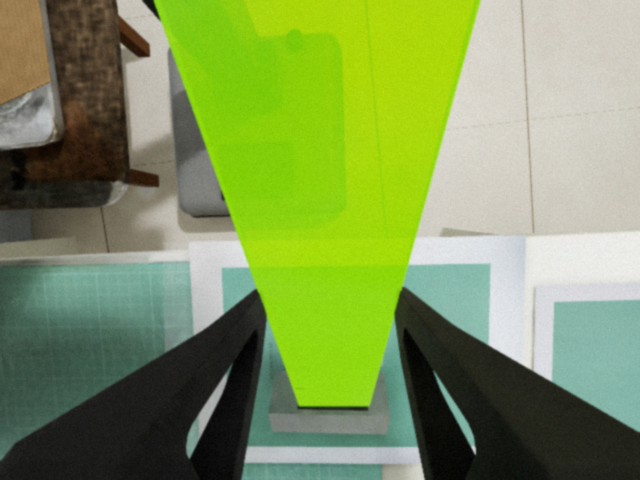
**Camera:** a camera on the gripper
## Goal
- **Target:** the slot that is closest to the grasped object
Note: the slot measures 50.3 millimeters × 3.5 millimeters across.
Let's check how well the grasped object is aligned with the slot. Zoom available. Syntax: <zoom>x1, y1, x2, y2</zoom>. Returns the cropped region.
<zoom>170, 160, 450, 440</zoom>
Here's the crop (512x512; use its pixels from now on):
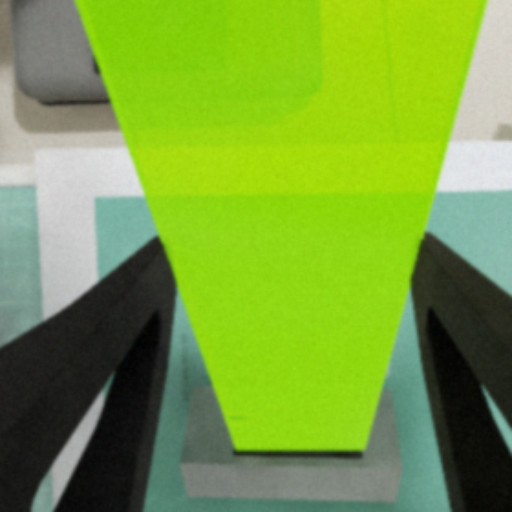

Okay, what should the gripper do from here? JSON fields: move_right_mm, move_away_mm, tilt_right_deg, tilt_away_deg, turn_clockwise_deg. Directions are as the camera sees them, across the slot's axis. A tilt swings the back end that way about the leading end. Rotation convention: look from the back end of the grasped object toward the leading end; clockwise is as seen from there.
{"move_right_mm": -1.1, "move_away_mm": -0.6, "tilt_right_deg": 1, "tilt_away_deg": 13, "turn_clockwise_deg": 1}

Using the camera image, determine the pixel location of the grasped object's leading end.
[300, 446]

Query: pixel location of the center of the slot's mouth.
[297, 452]

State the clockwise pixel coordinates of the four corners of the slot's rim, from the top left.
[233, 446], [362, 449], [362, 458], [232, 455]

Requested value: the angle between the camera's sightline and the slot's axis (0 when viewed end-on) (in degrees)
26.5 degrees

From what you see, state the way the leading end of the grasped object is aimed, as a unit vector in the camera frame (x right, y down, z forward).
[0.05, 0.66, 0.75]

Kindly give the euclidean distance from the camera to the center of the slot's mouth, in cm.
25.4 cm

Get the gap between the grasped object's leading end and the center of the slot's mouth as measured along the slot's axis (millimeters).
3.4 mm

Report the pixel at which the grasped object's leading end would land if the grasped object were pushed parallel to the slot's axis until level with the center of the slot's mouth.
[300, 451]

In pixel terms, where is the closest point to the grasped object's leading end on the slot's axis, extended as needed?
[297, 448]

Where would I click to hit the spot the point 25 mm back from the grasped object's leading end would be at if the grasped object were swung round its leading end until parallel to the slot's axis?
[299, 411]
